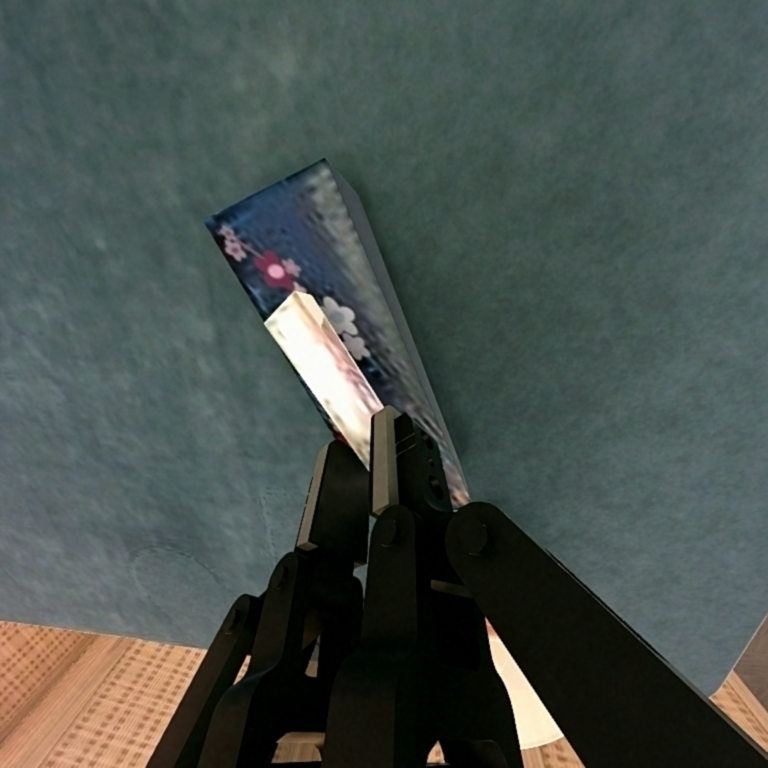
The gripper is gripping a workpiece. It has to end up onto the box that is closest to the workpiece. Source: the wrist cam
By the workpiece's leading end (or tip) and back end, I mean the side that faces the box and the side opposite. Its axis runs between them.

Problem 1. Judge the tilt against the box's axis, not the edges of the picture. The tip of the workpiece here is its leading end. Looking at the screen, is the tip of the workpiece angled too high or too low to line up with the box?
Too low
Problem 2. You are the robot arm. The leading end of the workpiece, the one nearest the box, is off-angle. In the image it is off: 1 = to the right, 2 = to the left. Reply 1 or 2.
1
